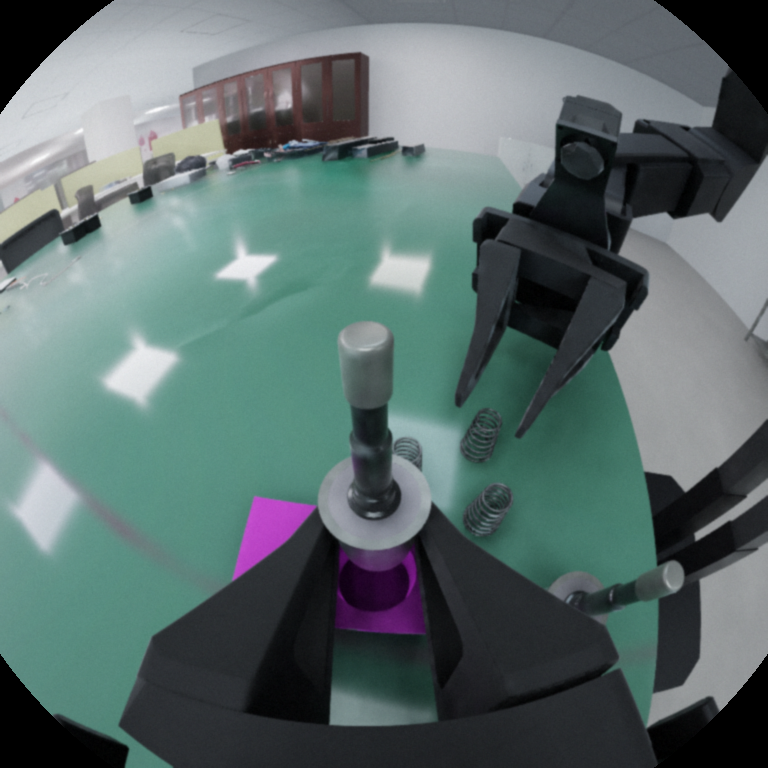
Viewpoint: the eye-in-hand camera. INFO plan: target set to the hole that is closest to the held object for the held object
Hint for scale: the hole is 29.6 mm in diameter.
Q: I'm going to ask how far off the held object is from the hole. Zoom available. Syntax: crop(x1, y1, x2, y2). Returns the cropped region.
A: crop(140, 290, 560, 710)
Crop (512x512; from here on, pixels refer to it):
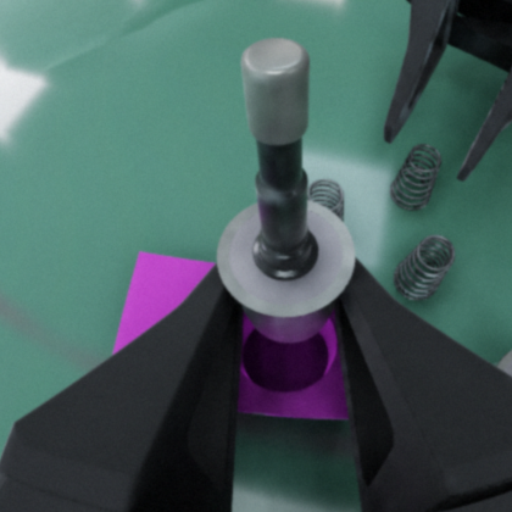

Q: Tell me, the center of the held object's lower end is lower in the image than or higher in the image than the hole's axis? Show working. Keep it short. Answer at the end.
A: Leading end at [289, 303], hole at [284, 342]
Gap along the axis ≈ 2.0 mm
Pushed straight in, it lands at [289, 305]
Its miss has a component of 36.5 px toward the top of the picture
Scale that way ≈ 3.24 px/mm
Offset = 36.5 / 3.24 = 11.3 mm
Answer: Higher

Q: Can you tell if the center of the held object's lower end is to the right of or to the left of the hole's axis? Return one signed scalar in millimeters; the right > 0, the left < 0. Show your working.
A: Leading end at [289, 303], hole at [284, 342]
Gap along the axis ≈ 2.0 mm
Pushed straight in, it lands at [289, 305]
Its miss has a component of 4.3 px to the right
Scale that way ≈ 3.49 px/mm
Offset = 4.3 / 3.49 = 1.2 mm
Answer: +1.2

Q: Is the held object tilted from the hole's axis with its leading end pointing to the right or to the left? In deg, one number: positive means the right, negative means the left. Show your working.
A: Leading end at [289, 303]
50 mm back along its center line: [282, 207]
If it were straight, that would be at [288, 226]
The difference has a component of 6.0 px to the left
At about 5.51 px/mm, that's 6.0 / 5.51 = 1.1 mm
Its rear end leans asin(1.1 / 50) = 1° that way, so its leading end points to the right
Answer: +1

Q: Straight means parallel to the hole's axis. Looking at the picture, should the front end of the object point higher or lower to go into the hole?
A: higher

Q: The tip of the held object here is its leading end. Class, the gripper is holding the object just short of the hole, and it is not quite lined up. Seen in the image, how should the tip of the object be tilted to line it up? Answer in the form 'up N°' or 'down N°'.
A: up 5°

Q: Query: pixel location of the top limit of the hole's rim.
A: [285, 294]

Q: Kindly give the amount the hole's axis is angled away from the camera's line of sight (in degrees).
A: 11°

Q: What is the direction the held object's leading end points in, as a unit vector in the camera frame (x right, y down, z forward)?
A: [0.01, 0.75, 0.67]

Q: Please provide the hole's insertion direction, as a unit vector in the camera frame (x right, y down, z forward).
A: [-0.02, 0.69, 0.72]
